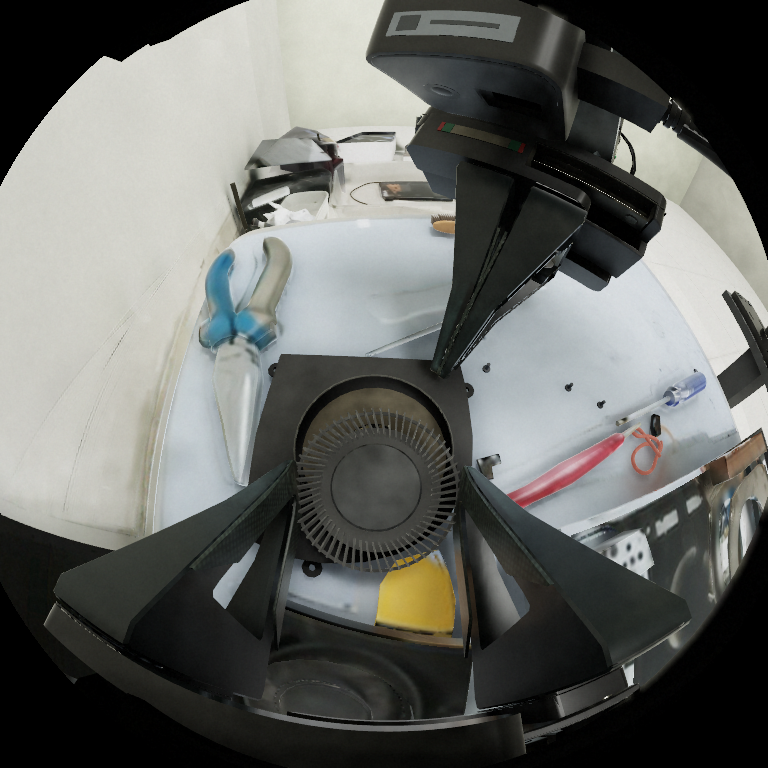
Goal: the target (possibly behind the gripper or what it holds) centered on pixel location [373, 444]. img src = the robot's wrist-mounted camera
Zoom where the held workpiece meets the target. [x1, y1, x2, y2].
[150, 300, 590, 740]
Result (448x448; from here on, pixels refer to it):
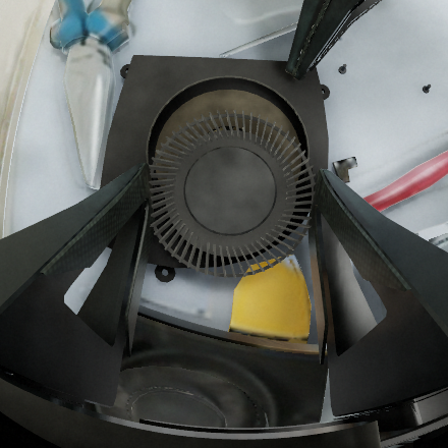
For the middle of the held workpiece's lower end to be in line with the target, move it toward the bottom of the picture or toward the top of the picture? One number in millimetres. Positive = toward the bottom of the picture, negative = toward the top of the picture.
-18
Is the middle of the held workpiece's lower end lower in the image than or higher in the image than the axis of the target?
lower
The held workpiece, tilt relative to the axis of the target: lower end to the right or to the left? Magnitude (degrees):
0°
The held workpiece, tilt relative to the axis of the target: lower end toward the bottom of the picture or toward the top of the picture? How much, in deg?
0°
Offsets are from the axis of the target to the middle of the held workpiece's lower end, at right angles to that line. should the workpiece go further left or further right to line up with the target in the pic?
further left
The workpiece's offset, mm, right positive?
1 mm
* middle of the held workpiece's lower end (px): (230, 192)
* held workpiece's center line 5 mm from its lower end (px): (230, 189)
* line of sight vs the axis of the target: 18°
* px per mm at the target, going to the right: 2.7
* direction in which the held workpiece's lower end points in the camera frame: [-0.01, 0.50, 0.87]
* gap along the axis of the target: 3 mm
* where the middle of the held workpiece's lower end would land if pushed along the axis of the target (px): (230, 193)
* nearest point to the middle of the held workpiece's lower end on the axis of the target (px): (227, 144)
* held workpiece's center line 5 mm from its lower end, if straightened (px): (230, 189)
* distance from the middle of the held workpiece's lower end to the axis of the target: 18 mm
